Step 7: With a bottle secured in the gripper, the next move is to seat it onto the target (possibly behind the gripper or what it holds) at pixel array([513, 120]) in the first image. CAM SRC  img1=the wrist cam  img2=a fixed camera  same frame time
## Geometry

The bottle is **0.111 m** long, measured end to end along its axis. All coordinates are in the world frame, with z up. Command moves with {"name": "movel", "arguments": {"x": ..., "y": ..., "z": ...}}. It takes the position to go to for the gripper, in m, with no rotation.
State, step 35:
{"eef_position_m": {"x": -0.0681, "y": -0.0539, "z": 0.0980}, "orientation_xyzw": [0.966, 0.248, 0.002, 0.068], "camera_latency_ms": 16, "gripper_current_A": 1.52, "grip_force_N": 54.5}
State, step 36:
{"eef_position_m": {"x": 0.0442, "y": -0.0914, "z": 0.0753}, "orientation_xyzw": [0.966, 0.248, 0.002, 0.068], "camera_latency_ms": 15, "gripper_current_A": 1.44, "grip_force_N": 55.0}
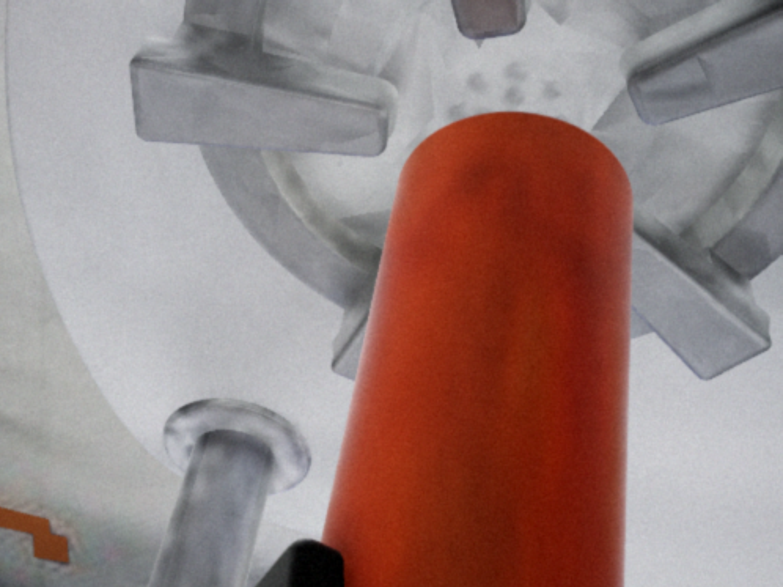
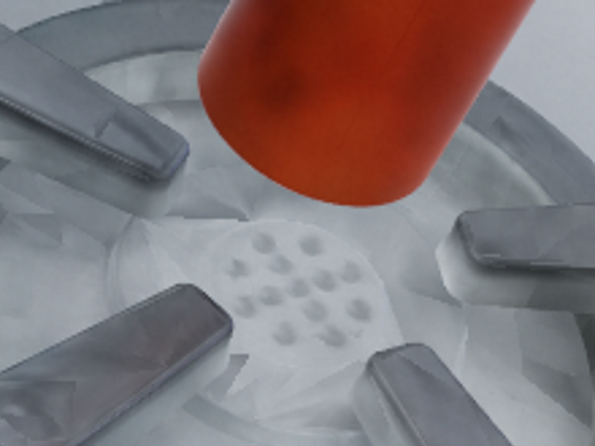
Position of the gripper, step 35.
{"x": -0.0681, "y": -0.0539, "z": 0.0980}
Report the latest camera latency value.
15 ms
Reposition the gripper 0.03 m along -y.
{"name": "movel", "arguments": {"x": 0.0442, "y": -0.1214, "z": 0.0753}}
